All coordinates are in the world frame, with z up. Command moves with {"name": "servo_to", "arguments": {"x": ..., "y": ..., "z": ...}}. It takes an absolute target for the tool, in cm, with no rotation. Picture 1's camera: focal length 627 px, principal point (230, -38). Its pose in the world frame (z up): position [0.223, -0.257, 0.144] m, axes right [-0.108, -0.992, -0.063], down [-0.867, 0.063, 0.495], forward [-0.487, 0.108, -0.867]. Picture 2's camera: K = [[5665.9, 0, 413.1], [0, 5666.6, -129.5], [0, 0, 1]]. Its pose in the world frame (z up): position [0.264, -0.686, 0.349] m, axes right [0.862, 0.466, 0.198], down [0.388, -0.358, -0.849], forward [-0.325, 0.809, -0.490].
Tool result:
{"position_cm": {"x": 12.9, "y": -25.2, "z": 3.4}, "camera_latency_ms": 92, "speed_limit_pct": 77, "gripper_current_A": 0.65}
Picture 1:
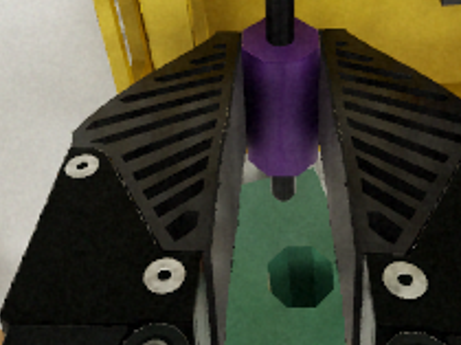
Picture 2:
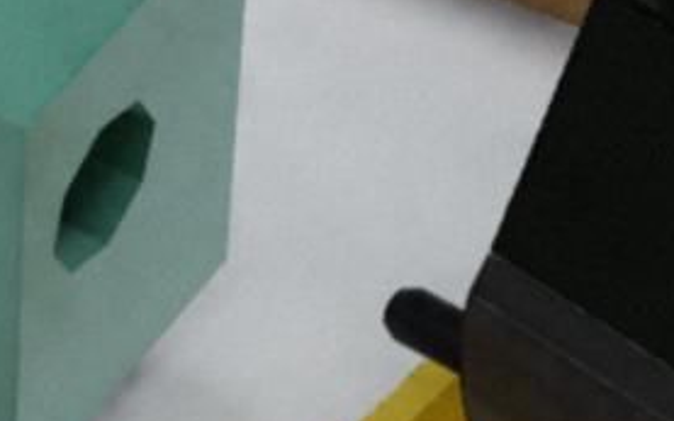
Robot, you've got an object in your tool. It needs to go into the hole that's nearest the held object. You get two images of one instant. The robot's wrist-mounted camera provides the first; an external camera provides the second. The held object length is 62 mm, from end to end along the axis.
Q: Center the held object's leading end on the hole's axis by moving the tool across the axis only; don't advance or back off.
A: {"name": "servo_to", "arguments": {"x": 12.9, "y": -25.4, "z": 3.4}}
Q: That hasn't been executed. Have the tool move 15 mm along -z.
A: {"name": "servo_to", "arguments": {"x": 12.9, "y": -25.2, "z": 1.9}}
